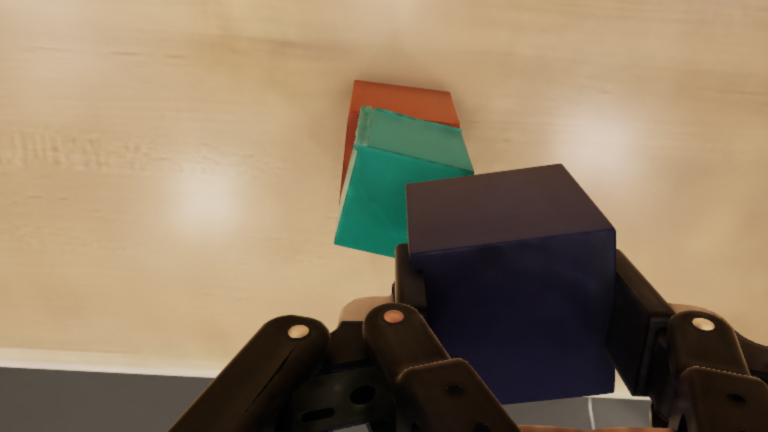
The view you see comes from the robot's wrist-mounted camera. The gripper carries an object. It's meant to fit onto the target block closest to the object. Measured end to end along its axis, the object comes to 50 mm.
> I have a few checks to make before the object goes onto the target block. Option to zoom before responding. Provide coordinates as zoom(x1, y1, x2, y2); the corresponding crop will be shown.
zoom(320, 0, 750, 430)
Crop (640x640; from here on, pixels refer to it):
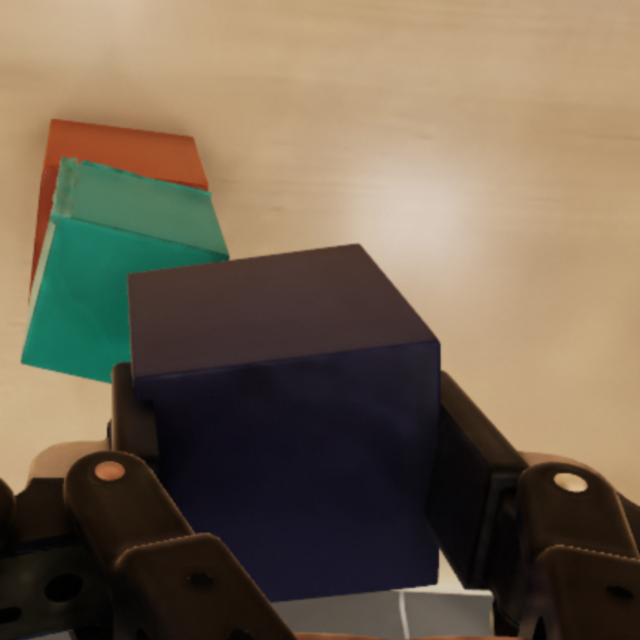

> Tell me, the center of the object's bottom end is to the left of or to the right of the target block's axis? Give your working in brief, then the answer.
Leading end at [251, 360], target block at [119, 311]
Gap along the axis ≈ 32.6 mm
Pushed straight on, it lands at [232, 296]
Its miss has a component of 113.9 px to the right
Scale that way ≈ 3.91 px/mm
Offset = 113.9 / 3.91 = 29.1 mm
=> right

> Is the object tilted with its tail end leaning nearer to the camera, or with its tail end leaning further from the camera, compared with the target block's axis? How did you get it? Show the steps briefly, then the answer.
Leading end at [251, 360]
50 mm back along its center line: [293, 489]
If it were straight, that would be at [294, 508]
The difference has a component of 17.8 px nearer to the camera
At about 4.53 px/mm, that's 17.8 / 4.53 = 3.9 mm
Its tail end leans asin(3.9 / 50) = 4° that way, so its leading end points further from the camera
=> nearer

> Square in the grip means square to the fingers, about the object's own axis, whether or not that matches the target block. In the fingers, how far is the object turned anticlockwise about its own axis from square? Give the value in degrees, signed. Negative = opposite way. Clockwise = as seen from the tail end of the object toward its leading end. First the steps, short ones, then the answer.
Across its leading end, its midline runs from [140, 374] to [363, 347]
Square in the fingers, that would run from [140, 358] to [362, 363]
So it's rolled about 9° anticlockwise
=> +9

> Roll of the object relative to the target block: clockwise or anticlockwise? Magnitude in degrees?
23° anticlockwise

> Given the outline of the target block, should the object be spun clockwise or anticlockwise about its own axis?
clockwise

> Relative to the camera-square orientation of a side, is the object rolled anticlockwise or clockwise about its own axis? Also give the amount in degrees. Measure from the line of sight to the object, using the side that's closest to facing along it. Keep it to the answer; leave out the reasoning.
12° clockwise

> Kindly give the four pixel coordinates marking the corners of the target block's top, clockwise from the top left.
[51, 211], [232, 255], [179, 400], [14, 364]

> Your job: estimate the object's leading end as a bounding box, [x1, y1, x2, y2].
[126, 241, 366, 466]

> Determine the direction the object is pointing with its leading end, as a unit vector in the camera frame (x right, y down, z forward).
[0.02, -0.40, 0.92]
